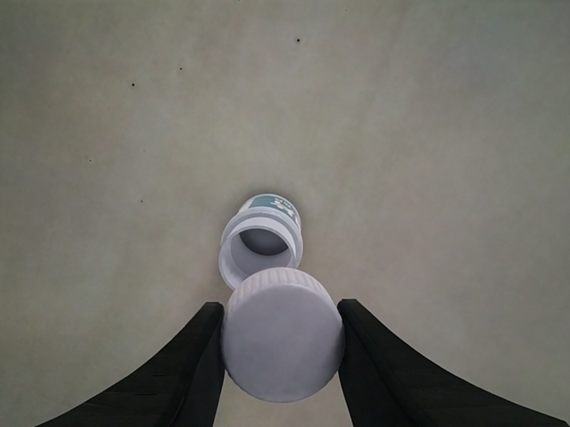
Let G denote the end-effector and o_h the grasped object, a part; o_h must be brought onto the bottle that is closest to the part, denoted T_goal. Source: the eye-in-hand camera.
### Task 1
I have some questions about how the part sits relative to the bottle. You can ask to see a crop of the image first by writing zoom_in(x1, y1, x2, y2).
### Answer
zoom_in(170, 180, 400, 410)
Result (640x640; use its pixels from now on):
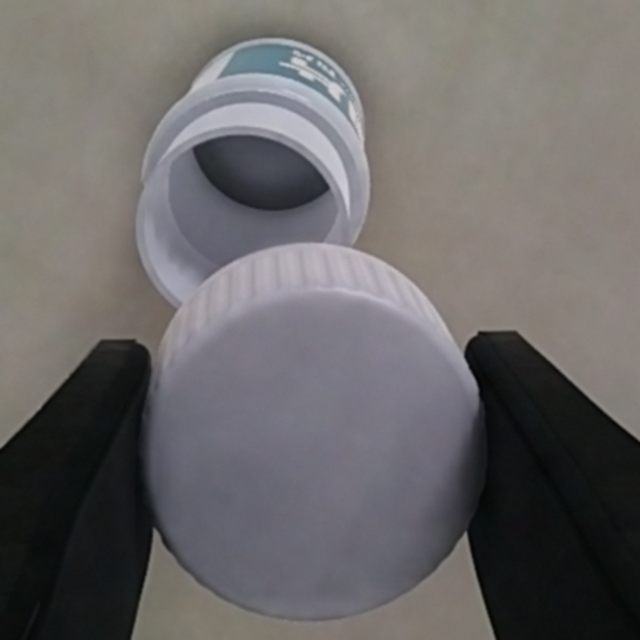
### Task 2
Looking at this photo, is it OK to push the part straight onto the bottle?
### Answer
Not yet. Tilt the part's tail end 4.2° to the left and 6.7° further from the camera, pivoting on its leading end. Move the part 11.6 mm to the left and 7.7 mm nearer to the camera. Then slide it straight on.
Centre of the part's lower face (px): (305, 391)
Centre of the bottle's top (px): (242, 230)
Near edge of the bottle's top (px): (260, 126)
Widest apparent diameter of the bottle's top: 215 px
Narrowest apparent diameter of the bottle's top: 204 px
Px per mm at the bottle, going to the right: 7.0
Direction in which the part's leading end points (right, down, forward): [-0.07, -0.08, 0.99]
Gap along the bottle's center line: 30.1 mm
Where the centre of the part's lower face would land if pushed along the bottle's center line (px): (313, 294)
